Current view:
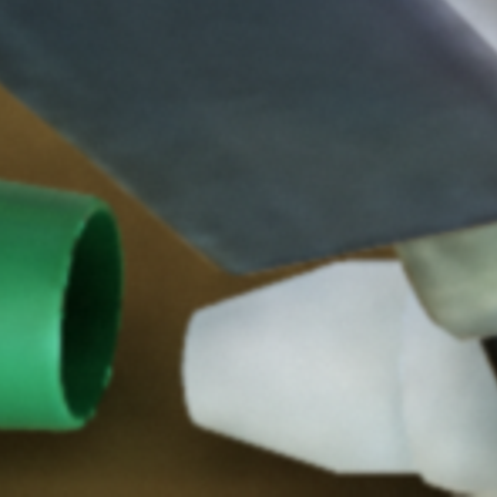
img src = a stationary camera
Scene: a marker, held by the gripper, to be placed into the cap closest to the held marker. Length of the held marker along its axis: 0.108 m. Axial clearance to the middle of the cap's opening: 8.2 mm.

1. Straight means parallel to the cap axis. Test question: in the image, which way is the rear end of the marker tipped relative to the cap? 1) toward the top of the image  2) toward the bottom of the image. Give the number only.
1
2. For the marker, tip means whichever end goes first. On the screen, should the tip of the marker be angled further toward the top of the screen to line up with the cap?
Yes
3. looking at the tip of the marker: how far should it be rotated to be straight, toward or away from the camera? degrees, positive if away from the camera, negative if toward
-3.7°
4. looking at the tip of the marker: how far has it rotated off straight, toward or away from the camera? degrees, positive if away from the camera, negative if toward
+3.7°
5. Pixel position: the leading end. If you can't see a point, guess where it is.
(201, 367)
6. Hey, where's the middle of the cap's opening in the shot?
(90, 314)
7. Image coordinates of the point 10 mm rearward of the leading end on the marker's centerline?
(341, 366)
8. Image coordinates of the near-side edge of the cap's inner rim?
(61, 310)
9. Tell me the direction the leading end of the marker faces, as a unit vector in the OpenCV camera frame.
[-0.98, 0.03, 0.20]
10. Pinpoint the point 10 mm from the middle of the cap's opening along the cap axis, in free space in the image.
(230, 328)
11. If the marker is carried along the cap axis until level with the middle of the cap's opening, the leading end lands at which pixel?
(86, 355)
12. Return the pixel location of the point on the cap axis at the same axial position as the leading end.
(205, 325)
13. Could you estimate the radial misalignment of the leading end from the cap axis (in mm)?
2.9
